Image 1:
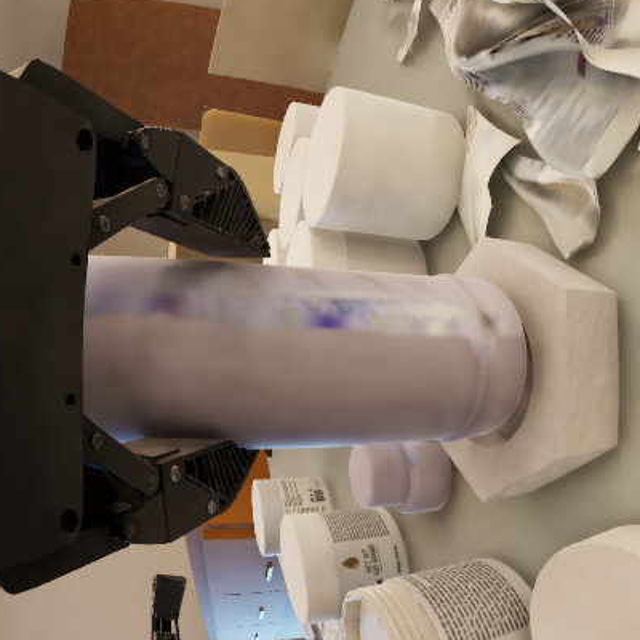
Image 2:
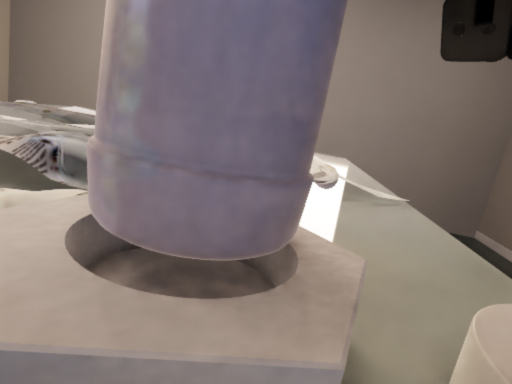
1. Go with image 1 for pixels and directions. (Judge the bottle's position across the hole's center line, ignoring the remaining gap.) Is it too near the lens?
Yes
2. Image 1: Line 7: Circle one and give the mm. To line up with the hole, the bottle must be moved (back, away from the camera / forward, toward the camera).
Back, away from the camera, 6 mm
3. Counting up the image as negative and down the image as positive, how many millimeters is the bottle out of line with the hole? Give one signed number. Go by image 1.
-6 mm
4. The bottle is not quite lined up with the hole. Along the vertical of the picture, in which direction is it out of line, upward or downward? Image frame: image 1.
Upward
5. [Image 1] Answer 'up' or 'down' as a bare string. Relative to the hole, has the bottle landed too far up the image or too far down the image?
up
